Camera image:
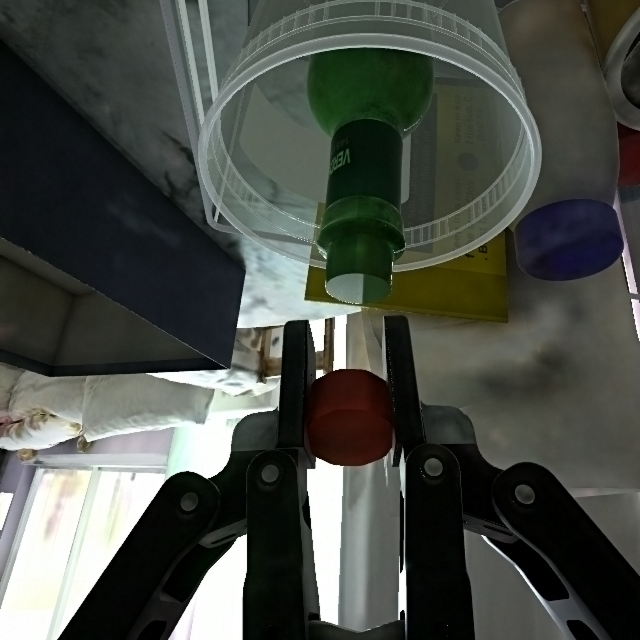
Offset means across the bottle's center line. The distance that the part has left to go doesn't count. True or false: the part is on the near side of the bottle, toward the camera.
False
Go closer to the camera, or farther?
Closer.
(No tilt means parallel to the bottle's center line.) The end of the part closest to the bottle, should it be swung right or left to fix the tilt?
It should be swung right.
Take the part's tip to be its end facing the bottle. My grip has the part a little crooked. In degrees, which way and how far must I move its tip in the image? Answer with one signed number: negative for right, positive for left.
-4°
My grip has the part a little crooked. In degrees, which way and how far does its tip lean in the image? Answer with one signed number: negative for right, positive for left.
4°
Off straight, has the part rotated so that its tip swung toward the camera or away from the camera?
Away from the camera
